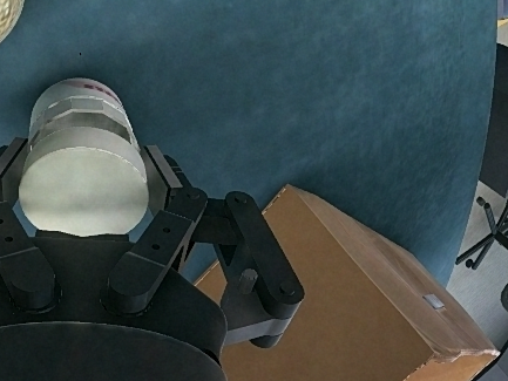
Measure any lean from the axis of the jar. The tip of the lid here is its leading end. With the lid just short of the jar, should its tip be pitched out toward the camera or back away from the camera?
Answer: Back away from the camera

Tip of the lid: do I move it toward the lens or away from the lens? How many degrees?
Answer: Away from the lens, 7°

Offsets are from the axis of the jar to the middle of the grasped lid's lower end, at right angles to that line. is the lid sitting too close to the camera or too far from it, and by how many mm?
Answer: too far from the camera, 4.3 mm

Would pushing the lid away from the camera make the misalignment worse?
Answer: Yes

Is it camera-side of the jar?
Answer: No.

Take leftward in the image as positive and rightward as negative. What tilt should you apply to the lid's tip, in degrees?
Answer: 7°

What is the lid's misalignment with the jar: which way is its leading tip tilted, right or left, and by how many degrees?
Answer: Right, 7 degrees
